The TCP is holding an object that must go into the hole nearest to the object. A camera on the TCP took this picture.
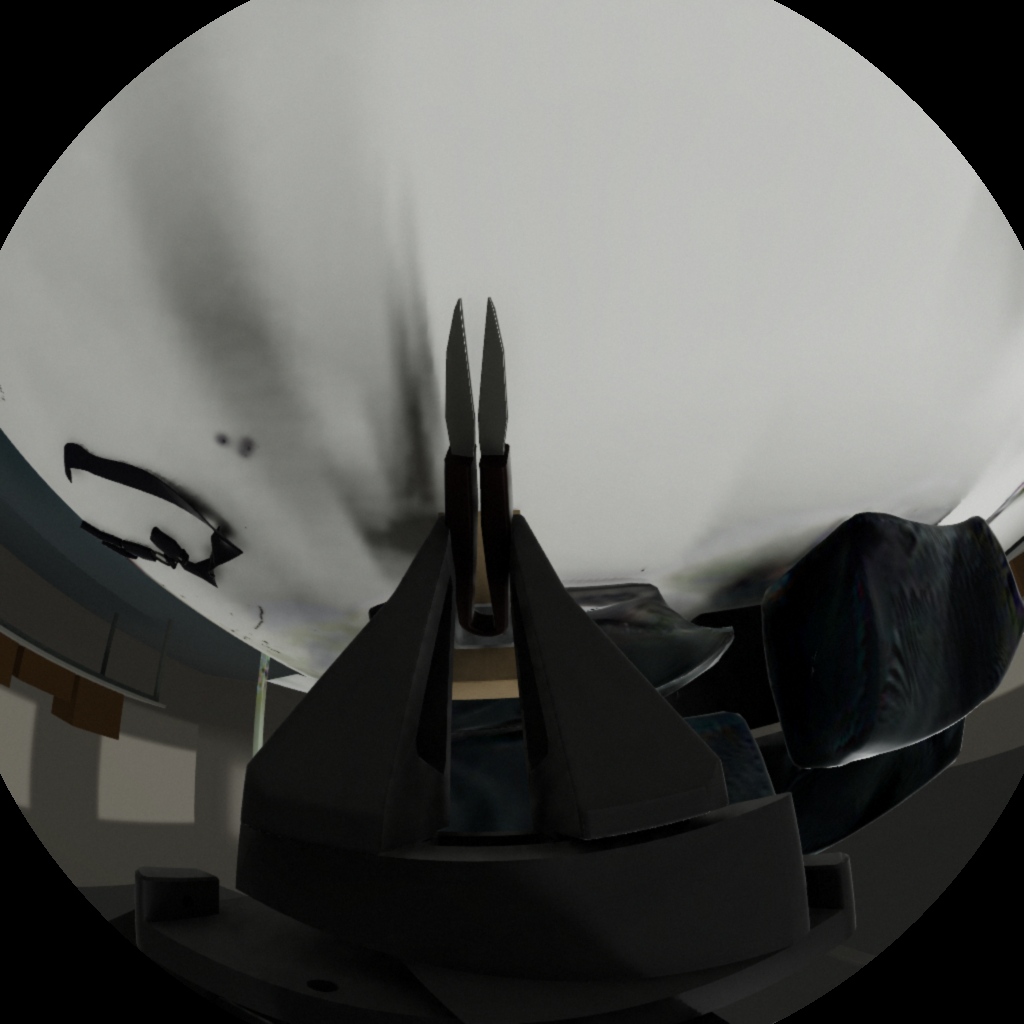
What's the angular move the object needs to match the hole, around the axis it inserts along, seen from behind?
9 degrees counterclockwise
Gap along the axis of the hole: 4 mm
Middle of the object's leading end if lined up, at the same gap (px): (484,622)

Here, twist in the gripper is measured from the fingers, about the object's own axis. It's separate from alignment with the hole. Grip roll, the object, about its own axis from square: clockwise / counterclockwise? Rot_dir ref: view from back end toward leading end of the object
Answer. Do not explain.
Clockwise
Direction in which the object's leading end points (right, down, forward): [-0.03, 0.72, 0.69]

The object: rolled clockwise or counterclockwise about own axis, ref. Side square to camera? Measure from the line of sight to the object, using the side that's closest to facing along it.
Clockwise
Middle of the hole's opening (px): (484,625)

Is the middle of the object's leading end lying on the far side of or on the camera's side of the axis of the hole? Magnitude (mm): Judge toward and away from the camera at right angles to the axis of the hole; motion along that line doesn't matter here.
2 mm to the camera's side

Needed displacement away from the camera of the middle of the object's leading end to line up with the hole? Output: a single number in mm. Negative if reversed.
2
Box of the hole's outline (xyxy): [454, 605, 516, 645]

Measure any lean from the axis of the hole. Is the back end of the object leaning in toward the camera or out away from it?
away

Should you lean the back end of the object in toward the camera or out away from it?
toward
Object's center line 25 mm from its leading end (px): (482,587)
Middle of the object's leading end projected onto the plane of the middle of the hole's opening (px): (485,631)
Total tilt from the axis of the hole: 10°
